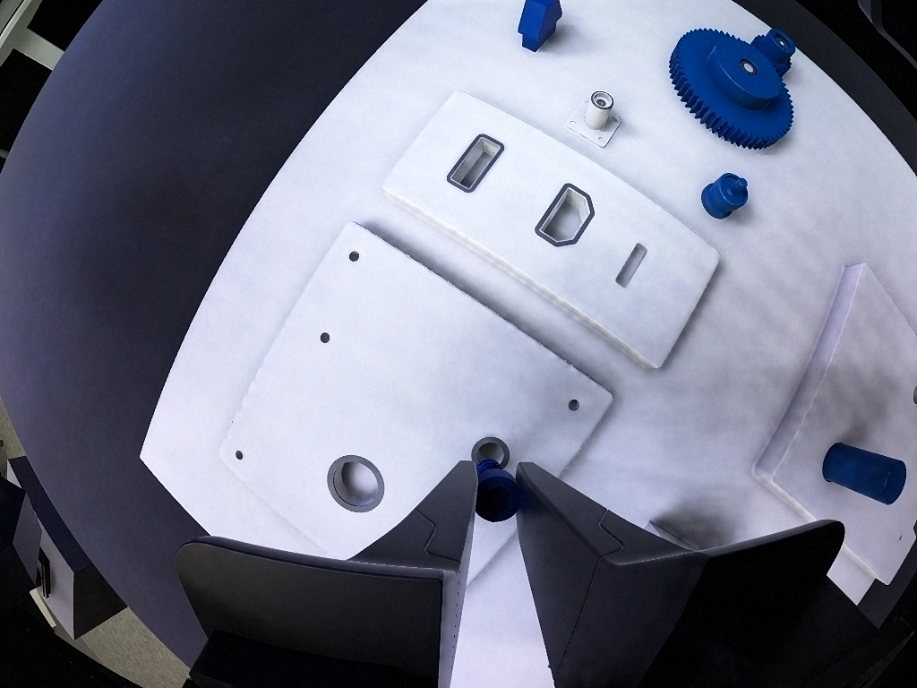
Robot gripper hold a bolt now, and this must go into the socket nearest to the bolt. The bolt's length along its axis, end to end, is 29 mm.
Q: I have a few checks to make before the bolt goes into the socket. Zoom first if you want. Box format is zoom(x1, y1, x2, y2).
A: zoom(440, 420, 540, 520)
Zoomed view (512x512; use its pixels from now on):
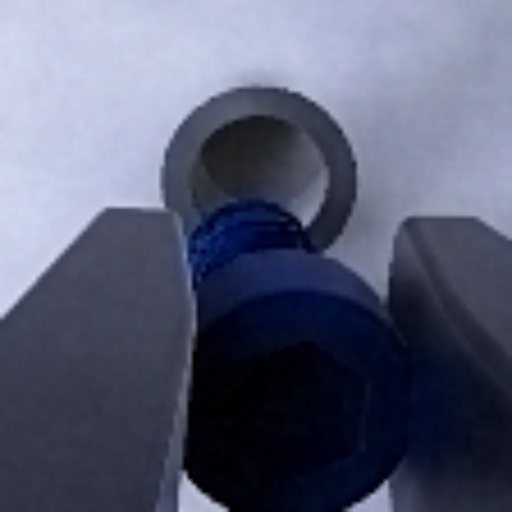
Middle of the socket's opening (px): (259, 181)
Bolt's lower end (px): (248, 259)
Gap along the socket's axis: 5.1 mm
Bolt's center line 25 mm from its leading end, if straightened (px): (229, 404)
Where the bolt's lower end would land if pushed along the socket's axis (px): (251, 236)

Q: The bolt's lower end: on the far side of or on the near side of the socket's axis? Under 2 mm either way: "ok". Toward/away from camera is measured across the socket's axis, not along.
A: Far side

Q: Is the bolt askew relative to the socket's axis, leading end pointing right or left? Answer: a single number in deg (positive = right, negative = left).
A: -6

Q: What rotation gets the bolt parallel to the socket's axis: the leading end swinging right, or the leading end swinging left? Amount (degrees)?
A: Right, 6°

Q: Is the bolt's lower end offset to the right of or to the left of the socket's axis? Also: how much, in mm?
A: Left, 0.1 mm

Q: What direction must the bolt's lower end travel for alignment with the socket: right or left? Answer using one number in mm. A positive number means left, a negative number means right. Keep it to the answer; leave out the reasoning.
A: -0.1

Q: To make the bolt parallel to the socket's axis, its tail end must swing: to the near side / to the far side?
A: Far side
